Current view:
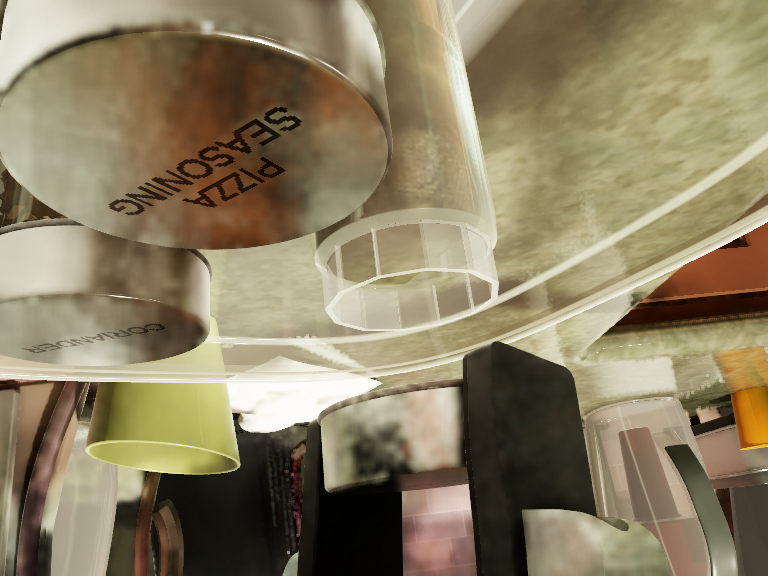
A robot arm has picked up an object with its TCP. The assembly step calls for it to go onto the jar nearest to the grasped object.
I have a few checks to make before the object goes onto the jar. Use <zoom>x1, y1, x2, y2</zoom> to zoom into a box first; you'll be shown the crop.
<zoom>220, 210, 580, 570</zoom>
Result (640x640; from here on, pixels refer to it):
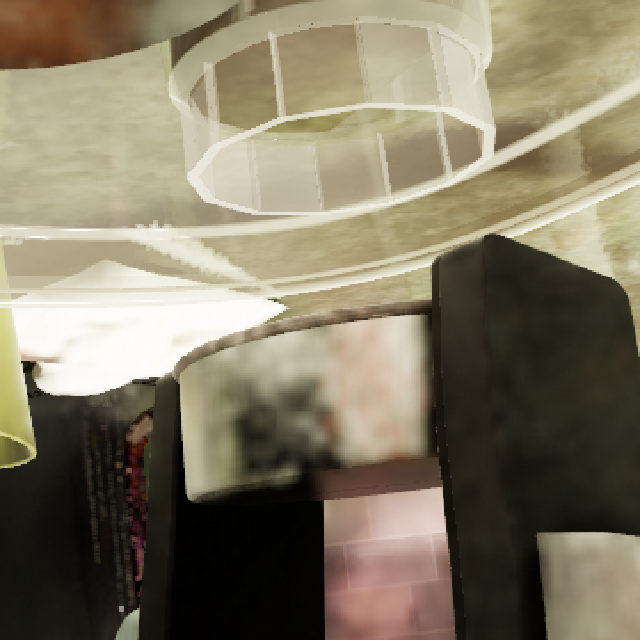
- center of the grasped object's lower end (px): (373, 349)
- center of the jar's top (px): (343, 166)
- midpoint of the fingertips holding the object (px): (362, 317)
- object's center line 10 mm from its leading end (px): (385, 441)
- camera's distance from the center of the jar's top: 13.0 cm
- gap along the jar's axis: 22.7 mm
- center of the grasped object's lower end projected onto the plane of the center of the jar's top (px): (346, 160)
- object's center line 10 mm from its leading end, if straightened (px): (386, 441)
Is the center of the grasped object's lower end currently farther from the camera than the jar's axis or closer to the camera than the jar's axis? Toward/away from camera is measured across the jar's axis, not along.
closer
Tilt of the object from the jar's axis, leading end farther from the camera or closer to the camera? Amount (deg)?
farther, 1°
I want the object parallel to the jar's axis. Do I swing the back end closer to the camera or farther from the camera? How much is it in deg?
farther, 1°
